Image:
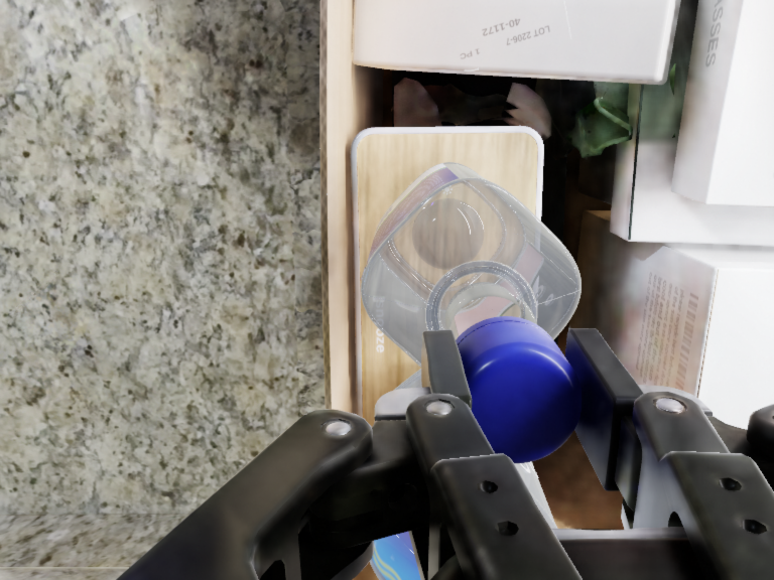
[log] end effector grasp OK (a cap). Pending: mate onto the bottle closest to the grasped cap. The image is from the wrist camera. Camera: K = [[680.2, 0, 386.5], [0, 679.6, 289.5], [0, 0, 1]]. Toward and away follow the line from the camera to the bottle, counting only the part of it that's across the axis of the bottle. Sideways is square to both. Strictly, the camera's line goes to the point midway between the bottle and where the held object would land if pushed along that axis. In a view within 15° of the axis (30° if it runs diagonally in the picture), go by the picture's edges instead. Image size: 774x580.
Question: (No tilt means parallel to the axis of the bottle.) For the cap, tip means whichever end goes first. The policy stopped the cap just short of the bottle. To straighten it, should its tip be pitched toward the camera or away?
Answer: Its tip should be pitched away from the camera.

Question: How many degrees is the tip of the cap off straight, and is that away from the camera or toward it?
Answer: 2°, toward the camera

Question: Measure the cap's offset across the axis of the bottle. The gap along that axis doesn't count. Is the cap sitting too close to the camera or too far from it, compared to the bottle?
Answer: Too far
